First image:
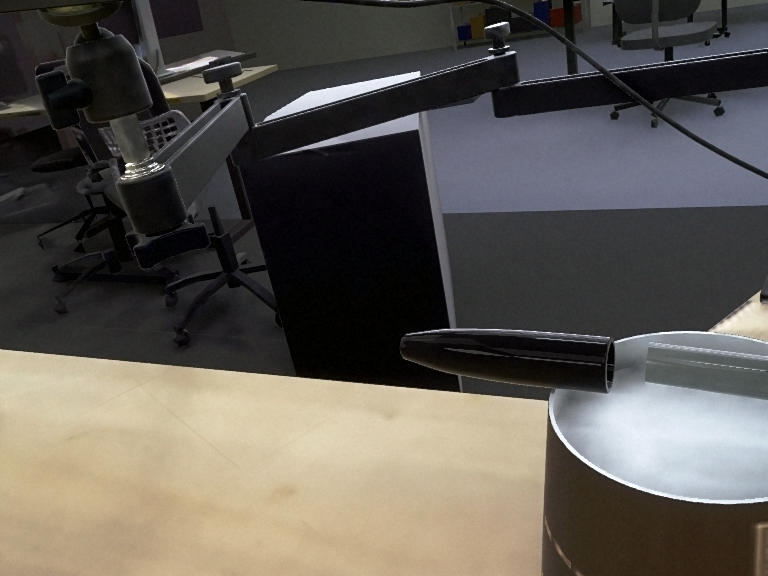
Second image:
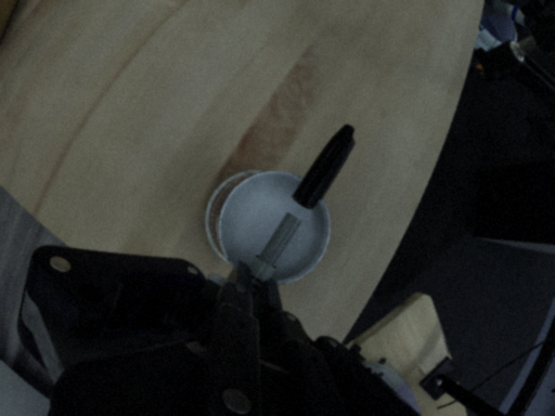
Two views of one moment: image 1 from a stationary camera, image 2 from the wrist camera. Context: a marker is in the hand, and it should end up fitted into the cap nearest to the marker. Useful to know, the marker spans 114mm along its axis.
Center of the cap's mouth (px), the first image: (610, 365)
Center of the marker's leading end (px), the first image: (647, 361)
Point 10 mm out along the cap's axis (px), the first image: (658, 369)
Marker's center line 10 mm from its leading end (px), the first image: (698, 368)
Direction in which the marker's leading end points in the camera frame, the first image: [-0.91, -0.10, 0.41]
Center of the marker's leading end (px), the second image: (294, 216)
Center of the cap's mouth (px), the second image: (301, 203)
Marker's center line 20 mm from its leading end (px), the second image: (273, 250)
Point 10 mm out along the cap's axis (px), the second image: (291, 220)
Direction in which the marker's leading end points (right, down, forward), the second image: [0.54, -0.84, 0.02]
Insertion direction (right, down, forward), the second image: [0.54, -0.83, 0.10]
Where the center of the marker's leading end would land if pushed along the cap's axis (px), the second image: (302, 203)
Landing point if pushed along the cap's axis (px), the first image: (610, 358)

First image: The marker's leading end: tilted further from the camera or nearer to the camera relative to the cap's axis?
Nearer

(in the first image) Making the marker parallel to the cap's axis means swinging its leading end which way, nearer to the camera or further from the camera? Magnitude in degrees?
3° further
